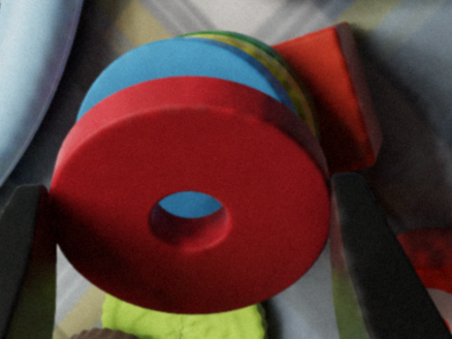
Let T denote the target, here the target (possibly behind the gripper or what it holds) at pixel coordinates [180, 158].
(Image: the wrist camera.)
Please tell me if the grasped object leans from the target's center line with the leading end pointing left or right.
Left

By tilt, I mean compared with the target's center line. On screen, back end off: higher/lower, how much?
Lower, 27°

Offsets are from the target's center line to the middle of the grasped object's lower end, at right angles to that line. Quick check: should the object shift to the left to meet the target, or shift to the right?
It should shift to the left.

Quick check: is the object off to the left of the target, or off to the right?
It's off to the right.

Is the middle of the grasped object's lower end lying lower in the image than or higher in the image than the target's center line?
Lower

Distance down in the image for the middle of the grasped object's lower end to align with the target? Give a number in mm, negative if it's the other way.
-0.8
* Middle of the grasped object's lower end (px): (190, 189)
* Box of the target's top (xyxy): [71, 38, 299, 272]
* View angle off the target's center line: 21°
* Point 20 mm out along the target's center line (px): (144, 183)
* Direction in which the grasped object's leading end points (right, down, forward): [0.04, -0.63, 0.78]
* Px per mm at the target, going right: 5.2
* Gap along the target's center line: 18.6 mm
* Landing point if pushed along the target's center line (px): (219, 165)
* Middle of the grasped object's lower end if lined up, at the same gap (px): (147, 181)
